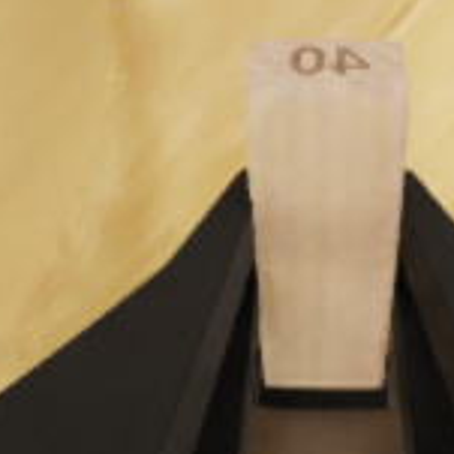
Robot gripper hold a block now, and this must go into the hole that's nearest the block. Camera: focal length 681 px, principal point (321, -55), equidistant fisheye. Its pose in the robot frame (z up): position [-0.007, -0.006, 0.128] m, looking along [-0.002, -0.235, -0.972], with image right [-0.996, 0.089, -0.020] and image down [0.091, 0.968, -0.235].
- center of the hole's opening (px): (323, 375)
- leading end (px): (324, 362)
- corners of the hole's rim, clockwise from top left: (259, 343), (389, 345), (394, 409), (250, 406)
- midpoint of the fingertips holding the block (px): (325, 197)
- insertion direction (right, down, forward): [0.00, 0.98, 0.18]
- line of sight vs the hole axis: 44 deg
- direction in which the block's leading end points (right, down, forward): [-0.01, 0.95, 0.31]
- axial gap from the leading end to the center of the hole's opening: 3.8 mm
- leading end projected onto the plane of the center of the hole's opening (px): (323, 375)
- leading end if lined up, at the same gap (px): (323, 362)
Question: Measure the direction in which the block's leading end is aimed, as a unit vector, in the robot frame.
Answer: [0.09, 0.85, -0.52]
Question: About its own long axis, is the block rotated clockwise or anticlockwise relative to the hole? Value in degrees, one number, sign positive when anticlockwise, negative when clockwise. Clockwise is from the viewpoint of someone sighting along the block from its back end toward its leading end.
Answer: 0
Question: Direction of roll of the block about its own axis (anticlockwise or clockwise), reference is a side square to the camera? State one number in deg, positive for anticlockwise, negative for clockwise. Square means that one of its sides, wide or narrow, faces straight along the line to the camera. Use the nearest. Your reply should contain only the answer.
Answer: 0
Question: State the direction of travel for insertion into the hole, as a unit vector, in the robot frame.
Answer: [0.09, 0.91, -0.40]
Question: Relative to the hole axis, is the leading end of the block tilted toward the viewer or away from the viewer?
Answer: away
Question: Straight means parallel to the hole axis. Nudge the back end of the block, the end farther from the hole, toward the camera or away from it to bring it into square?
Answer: Away from it
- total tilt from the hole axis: 8 deg
